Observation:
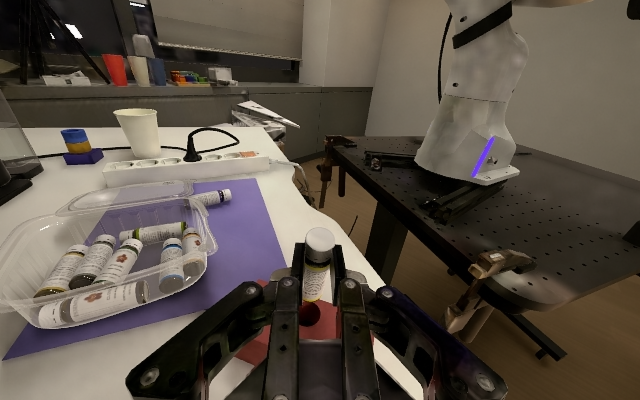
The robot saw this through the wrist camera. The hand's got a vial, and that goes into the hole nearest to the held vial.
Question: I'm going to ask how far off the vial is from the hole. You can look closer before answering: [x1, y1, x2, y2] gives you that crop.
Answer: [230, 180, 420, 370]
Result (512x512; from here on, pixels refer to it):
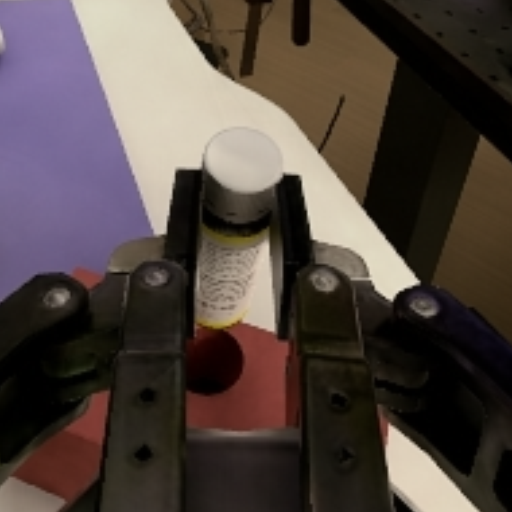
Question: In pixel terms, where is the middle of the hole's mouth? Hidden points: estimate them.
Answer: [207, 359]
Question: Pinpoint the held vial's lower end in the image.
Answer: [215, 296]
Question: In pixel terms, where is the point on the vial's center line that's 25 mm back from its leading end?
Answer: [222, 260]
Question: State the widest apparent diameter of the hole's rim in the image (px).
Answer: 74
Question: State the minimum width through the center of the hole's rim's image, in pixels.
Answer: 68
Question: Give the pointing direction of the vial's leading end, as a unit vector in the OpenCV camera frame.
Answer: [-0.12, 0.72, 0.69]
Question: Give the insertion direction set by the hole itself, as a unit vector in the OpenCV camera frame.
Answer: [-0.08, 0.87, 0.49]
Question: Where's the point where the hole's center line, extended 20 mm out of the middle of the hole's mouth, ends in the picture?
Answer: [210, 320]
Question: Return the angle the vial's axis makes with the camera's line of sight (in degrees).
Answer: 26
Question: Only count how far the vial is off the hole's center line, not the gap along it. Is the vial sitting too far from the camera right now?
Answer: Yes
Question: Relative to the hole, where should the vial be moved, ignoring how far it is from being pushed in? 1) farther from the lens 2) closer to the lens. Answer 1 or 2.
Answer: 2
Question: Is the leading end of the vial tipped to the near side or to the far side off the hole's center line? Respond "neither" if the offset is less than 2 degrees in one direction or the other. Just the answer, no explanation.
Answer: far side
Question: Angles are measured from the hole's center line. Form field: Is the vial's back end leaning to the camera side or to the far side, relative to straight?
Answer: The back end leans 14° to the camera side.
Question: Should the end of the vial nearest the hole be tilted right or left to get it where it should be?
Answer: right
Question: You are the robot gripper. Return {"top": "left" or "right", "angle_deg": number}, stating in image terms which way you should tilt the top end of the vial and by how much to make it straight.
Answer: {"top": "left", "angle_deg": 3}
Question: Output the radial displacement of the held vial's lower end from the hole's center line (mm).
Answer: 9.7
